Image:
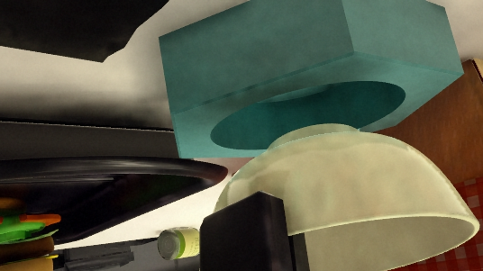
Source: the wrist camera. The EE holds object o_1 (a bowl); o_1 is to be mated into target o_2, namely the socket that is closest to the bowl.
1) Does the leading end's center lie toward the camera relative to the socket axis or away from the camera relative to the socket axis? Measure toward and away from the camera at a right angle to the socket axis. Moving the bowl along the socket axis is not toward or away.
Toward
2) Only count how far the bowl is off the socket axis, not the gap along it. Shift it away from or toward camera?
Away
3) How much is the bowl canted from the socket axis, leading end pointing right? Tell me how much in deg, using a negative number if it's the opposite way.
1
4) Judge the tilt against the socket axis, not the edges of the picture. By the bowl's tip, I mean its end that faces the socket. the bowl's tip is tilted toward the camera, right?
no
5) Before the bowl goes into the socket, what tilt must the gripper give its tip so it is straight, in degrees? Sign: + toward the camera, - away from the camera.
+13°
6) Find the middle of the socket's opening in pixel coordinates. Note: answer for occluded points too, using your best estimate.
[307, 121]
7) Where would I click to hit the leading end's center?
[314, 147]
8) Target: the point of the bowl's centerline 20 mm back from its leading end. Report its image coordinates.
[325, 204]
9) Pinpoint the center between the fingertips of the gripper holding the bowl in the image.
[250, 212]
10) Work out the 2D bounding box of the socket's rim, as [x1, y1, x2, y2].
[210, 80, 405, 150]
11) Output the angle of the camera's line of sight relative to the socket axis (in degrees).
75°
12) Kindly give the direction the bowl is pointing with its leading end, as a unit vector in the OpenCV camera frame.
[-0.15, -0.90, 0.40]
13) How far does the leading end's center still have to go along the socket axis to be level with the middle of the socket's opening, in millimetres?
15.7 mm
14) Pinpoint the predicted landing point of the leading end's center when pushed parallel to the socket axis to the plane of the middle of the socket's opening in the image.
[304, 103]
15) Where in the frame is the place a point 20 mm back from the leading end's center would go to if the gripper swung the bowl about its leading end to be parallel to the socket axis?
[327, 206]
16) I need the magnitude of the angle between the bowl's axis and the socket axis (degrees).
13°
